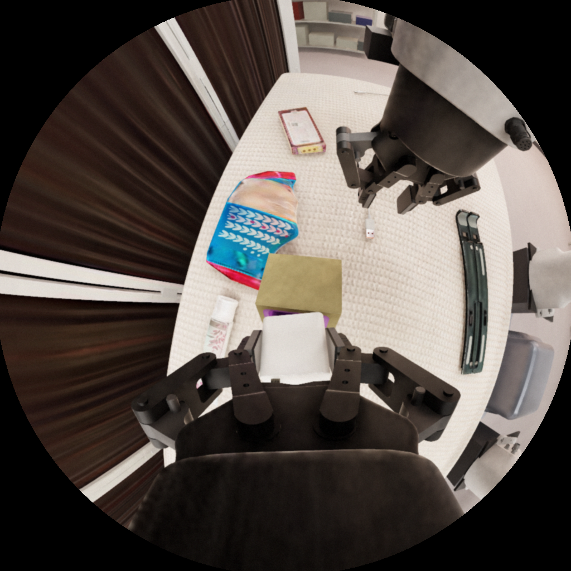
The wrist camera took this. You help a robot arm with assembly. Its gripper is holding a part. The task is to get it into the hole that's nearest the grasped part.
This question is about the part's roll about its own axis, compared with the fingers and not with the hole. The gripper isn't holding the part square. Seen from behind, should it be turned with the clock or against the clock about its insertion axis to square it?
It should be turned with the clock.
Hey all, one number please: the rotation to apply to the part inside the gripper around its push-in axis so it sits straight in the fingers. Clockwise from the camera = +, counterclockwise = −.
6°
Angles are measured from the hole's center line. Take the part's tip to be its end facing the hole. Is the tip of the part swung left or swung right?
It's swung left.
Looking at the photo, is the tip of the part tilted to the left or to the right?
To the left.
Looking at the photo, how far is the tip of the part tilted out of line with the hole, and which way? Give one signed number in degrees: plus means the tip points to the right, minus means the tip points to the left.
-9°
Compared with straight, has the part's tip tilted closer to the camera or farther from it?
Farther from the camera.
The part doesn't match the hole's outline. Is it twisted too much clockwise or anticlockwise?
anticlockwise
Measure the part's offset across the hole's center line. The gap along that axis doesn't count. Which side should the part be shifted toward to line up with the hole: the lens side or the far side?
the far side
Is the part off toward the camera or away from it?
toward
